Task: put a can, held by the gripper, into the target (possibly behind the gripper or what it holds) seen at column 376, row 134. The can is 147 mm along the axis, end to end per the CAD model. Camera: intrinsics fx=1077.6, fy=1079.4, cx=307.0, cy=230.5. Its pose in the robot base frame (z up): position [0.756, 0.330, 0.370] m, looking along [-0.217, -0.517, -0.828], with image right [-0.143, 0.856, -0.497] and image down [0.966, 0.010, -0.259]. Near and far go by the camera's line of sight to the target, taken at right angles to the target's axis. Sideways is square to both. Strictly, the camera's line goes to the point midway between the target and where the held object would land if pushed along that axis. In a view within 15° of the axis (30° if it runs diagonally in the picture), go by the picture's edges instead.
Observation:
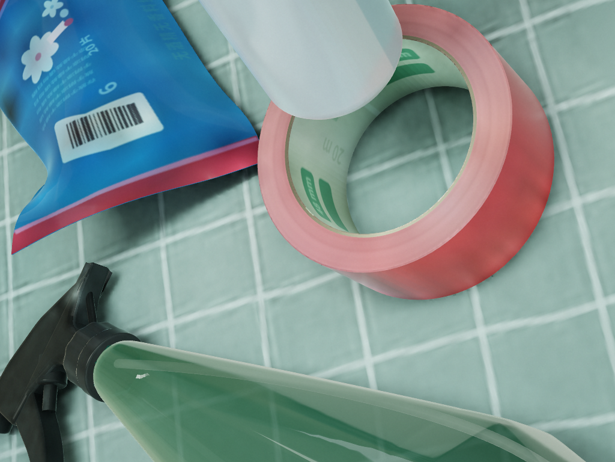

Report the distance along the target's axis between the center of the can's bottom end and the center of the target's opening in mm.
19.9 mm
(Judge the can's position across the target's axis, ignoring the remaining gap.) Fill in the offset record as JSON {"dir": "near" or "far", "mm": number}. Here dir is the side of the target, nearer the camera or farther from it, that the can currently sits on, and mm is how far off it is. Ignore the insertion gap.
{"dir": "far", "mm": 15.6}
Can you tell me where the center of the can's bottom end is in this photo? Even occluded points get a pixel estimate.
(339, 69)
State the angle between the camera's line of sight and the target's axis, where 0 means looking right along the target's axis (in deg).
34°
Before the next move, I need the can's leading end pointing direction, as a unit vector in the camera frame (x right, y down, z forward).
[0.40, 0.48, 0.78]
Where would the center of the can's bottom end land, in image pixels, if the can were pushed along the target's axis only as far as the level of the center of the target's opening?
(365, 89)
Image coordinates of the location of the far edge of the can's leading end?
(303, 42)
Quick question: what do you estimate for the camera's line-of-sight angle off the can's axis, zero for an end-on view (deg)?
45°
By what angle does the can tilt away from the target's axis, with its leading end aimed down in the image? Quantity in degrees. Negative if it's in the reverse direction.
+13
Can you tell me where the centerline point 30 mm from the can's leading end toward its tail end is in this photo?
(305, 14)
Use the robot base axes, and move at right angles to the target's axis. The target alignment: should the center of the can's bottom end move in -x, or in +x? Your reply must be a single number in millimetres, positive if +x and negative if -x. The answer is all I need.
+17.3
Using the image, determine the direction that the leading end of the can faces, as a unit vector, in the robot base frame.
[0.24, -0.06, -0.97]
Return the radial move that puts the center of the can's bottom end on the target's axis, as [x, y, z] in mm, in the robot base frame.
[17.3, 6.9, 0.0]
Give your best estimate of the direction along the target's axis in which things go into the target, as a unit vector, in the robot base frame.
[0.00, 0.00, -1.00]
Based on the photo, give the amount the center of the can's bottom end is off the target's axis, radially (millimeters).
18.6 mm
